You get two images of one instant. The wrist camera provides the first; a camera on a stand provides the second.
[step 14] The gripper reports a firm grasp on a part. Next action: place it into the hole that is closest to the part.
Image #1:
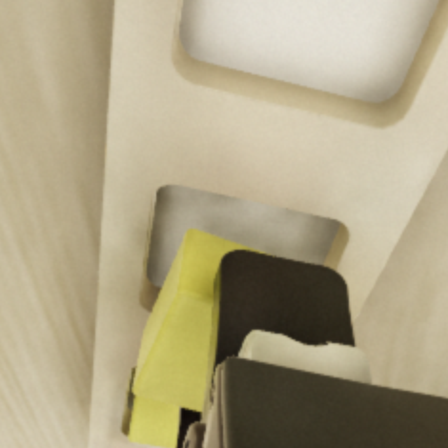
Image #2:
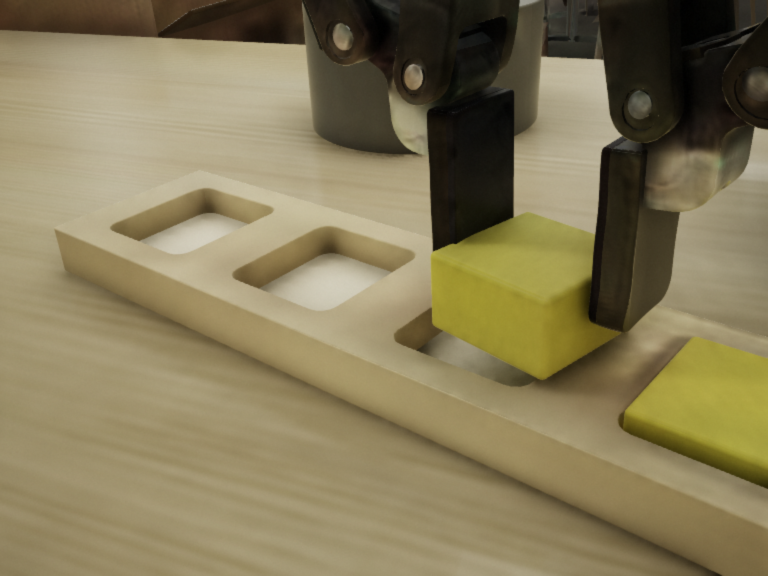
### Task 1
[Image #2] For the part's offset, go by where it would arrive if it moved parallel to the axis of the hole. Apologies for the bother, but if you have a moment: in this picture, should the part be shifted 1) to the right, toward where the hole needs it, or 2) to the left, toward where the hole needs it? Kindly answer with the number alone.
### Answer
2
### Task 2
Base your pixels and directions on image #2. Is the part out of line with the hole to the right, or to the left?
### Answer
right
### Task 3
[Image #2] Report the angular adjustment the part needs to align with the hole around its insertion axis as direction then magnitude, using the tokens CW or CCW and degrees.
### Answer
CCW 10
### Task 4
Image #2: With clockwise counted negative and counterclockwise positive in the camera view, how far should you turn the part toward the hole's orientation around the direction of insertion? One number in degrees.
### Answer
+10°
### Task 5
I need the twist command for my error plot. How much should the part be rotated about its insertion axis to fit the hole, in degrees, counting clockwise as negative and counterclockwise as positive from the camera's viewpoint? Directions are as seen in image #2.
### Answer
10°
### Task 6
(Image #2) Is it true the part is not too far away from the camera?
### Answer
Yes
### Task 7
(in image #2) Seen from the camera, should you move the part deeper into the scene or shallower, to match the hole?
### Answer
Deeper
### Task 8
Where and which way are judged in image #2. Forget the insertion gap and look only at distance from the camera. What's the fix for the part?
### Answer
Move it away from the camera.
